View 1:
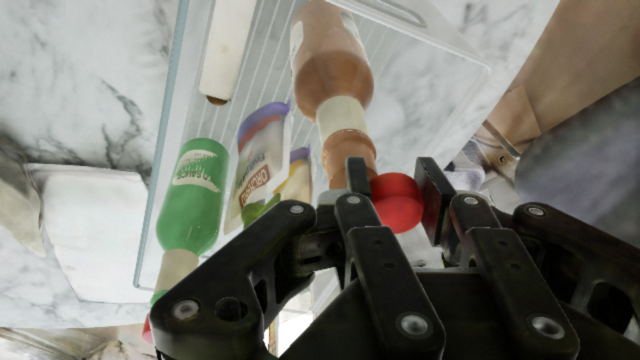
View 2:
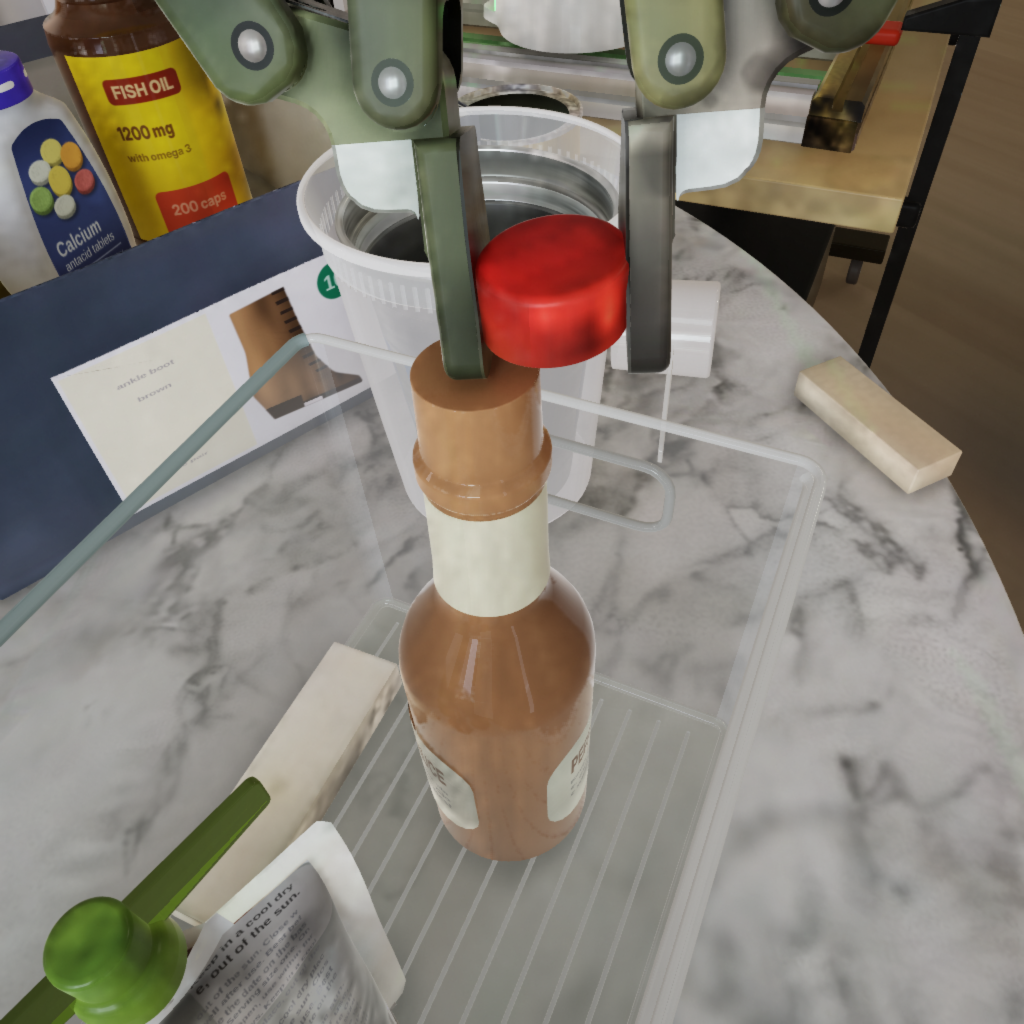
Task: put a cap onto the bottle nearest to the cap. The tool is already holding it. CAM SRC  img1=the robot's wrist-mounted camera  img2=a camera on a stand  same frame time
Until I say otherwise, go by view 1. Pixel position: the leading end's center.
(389, 194)

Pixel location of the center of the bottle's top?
(354, 185)

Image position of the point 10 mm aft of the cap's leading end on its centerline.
(392, 211)

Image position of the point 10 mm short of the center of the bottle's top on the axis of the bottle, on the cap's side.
(357, 201)

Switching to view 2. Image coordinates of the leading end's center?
(555, 320)

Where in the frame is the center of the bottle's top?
(474, 368)

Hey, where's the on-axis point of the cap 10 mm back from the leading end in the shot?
(549, 266)

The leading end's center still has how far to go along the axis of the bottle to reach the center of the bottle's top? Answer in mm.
8.3 mm

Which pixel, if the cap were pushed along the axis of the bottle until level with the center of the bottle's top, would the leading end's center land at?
(555, 361)

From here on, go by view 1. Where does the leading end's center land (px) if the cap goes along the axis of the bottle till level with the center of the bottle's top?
(385, 180)

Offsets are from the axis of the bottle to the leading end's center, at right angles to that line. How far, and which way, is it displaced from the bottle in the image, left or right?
13.9 mm right

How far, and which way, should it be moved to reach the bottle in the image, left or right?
13.9 mm left

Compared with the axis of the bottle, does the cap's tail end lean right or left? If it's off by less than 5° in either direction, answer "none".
none

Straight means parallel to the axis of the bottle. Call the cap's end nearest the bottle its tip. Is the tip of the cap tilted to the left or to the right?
The tip is tilted to the right.

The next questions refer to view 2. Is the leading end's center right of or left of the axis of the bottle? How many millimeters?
14.0 mm right

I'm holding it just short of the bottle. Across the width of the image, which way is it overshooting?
To the right.

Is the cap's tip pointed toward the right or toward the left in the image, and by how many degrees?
Toward the right, 4.0°
